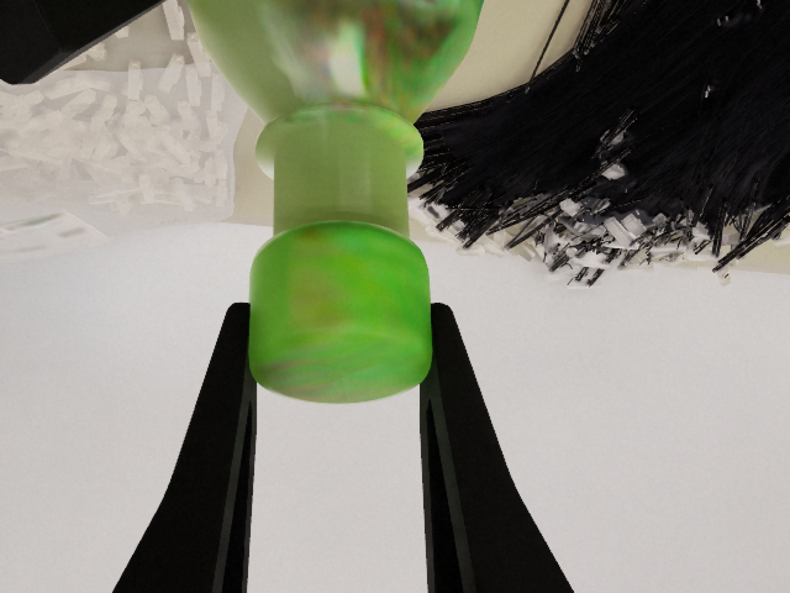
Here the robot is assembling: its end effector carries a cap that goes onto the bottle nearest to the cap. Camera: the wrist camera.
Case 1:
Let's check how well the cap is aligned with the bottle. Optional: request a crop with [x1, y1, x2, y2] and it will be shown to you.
[200, 140, 500, 440]
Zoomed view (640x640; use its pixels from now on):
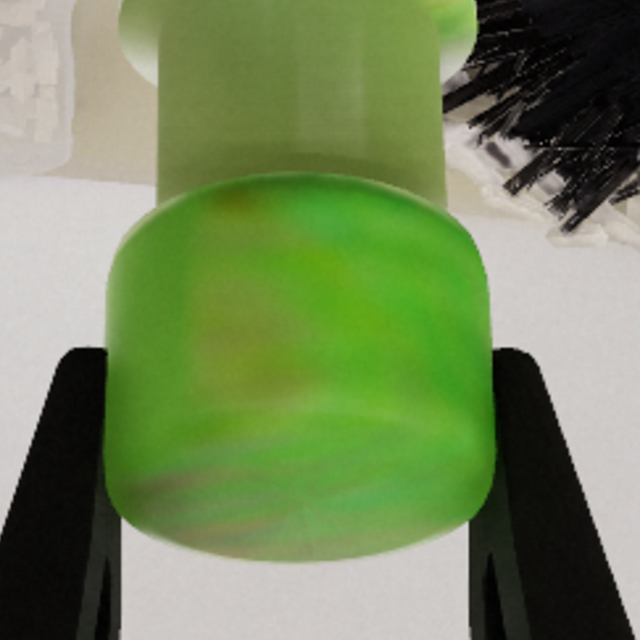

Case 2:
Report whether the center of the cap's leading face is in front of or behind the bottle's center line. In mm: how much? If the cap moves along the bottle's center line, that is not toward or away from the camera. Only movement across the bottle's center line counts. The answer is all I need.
In front, 3.7 mm

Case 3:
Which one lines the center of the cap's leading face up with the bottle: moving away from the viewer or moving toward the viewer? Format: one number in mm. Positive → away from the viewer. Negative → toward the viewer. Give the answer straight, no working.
3.7

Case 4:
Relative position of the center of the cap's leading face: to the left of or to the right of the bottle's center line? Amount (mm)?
Left, 0.4 mm

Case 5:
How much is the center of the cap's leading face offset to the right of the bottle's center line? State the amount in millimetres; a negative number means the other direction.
-0.4

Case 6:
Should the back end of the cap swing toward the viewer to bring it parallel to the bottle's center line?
No

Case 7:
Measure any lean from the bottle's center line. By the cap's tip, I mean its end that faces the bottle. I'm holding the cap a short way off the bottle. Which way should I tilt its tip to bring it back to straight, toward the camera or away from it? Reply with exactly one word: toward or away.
toward
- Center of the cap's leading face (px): [298, 279]
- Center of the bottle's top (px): [302, 214]
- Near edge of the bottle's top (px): [302, 149]
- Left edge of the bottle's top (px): [154, 215]
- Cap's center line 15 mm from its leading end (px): [300, 448]
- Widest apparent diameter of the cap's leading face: 378 px
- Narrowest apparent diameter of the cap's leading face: 198 px
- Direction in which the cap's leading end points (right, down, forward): [-0.04, -0.87, 0.49]
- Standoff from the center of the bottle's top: 7.3 mm
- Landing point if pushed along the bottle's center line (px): [297, 196]
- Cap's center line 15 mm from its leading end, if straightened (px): [300, 460]
